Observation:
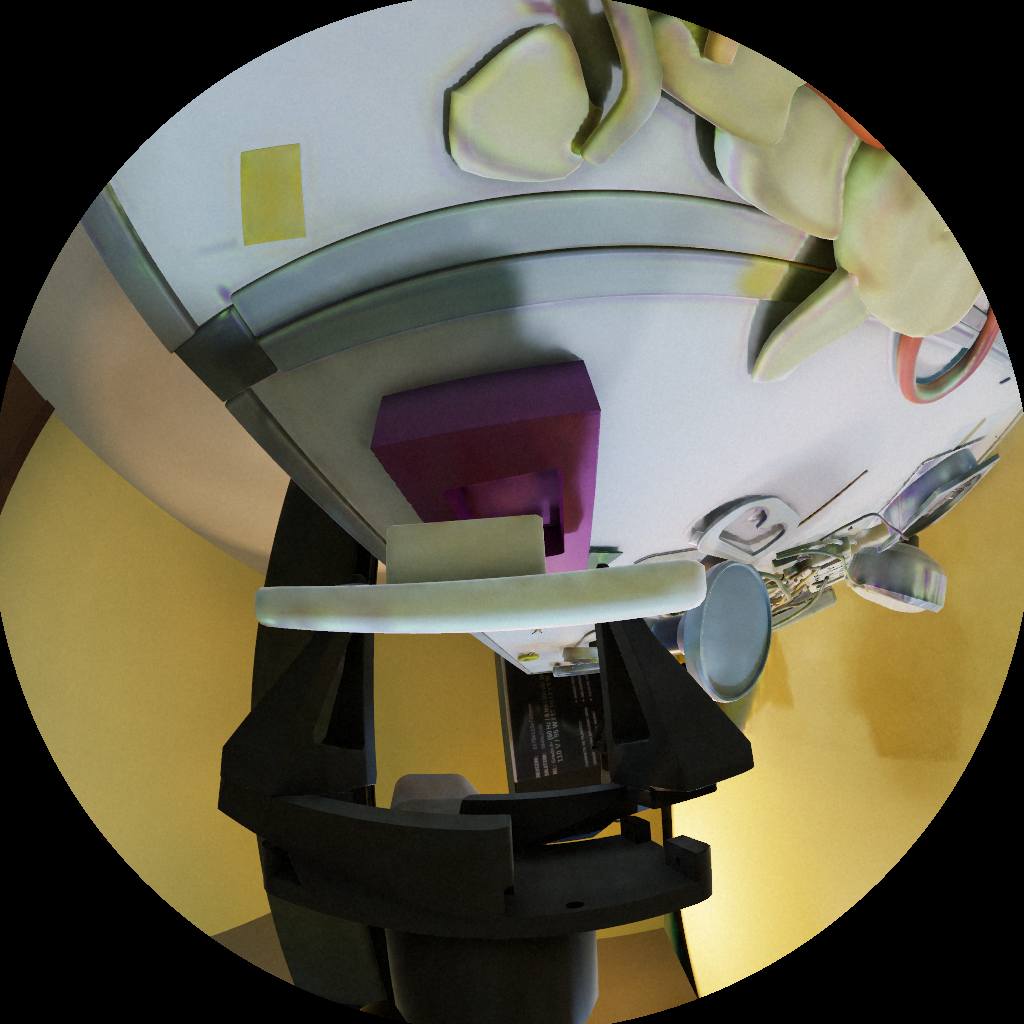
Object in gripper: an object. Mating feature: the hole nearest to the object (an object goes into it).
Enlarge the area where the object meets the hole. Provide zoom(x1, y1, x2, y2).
zoom(200, 220, 650, 670)
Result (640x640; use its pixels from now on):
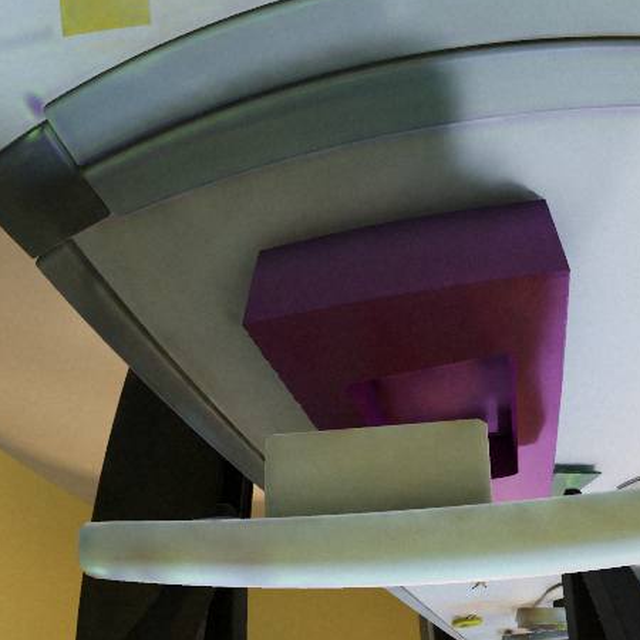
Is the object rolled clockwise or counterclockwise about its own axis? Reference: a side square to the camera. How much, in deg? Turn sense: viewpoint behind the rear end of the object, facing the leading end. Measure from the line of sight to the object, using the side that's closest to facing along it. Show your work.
Across its leading end, its midline runs from (312, 467) to (474, 457)
Square to the camera, that would run from (310, 465) to (473, 459)
So it's rolled about 6° counterclockwise
Answer: 6 degrees counterclockwise
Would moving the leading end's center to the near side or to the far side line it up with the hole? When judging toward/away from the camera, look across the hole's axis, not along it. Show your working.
Leading end at (391, 463), hole at (448, 439)
Gap along the axis ≈ 15.6 mm
Pushed straight in, it lands at (390, 397)
Its miss has a component of 44.1 px to the near side
Scale that way ≈ 2.15 px/mm
Offset = 44.1 / 2.15 = 20.5 mm
Answer: far side
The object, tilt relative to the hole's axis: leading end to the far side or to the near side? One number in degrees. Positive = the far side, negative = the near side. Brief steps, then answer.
If it were straight, the object would be seen about 65° from end-on
It's seen about 77° from end-on
Its rear end leans 77 - 65 = 12° to the far side, so its leading end points to the near side
Answer: -12
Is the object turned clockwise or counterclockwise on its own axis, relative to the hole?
clockwise
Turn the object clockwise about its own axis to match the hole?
no
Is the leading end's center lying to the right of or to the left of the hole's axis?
left
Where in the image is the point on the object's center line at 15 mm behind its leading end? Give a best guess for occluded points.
(395, 537)
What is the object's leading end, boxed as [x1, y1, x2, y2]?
[271, 411, 479, 491]
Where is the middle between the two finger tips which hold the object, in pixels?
(396, 510)
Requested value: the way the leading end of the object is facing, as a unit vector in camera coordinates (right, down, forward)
[-0.06, -0.95, 0.31]
